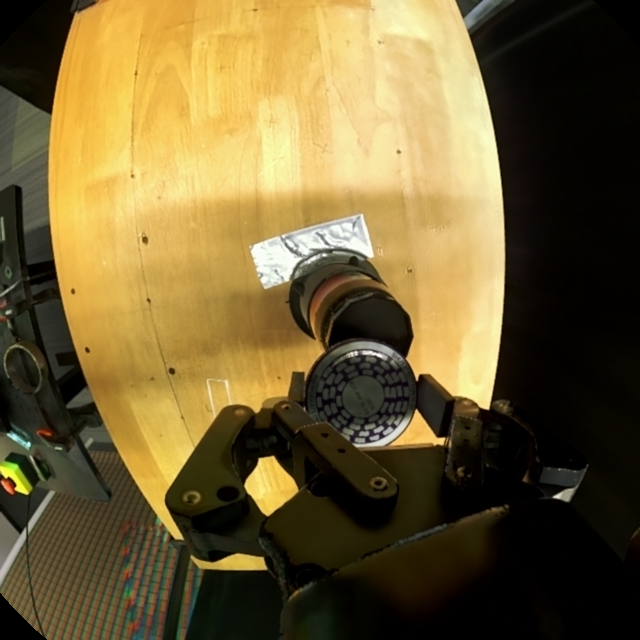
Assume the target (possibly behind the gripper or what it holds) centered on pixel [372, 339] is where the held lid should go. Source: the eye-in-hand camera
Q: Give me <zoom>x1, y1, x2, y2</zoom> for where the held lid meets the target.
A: <zoom>230, 250, 480, 500</zoom>
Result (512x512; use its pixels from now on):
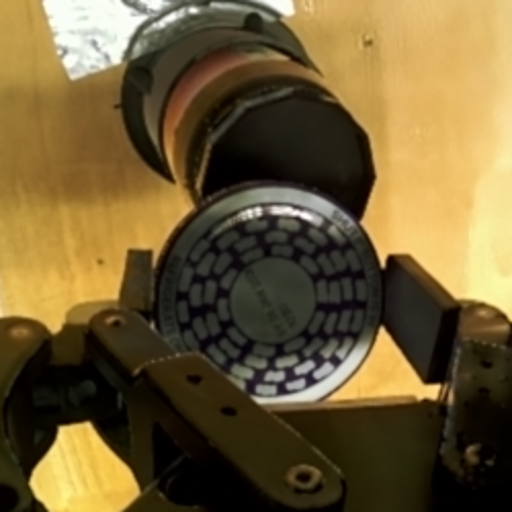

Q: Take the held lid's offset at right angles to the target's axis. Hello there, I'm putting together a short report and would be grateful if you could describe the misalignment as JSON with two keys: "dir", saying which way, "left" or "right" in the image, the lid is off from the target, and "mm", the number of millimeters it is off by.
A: {"dir": "left", "mm": 15.0}

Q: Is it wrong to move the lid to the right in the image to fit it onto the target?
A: No

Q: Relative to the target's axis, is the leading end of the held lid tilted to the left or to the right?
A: right

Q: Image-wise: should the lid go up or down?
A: Up

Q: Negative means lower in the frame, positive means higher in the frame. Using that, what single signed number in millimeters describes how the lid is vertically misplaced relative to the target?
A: -22.3 mm

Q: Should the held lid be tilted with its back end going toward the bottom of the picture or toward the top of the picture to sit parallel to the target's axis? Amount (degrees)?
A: 25° down

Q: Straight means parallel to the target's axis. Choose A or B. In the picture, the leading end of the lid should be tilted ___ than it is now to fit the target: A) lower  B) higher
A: B
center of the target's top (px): (292, 184)
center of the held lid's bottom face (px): (268, 298)
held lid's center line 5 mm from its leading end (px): (271, 299)
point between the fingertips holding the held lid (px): (266, 272)
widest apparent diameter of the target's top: 181 px
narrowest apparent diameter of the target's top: 162 px
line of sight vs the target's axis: 26°
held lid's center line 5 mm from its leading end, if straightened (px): (272, 307)
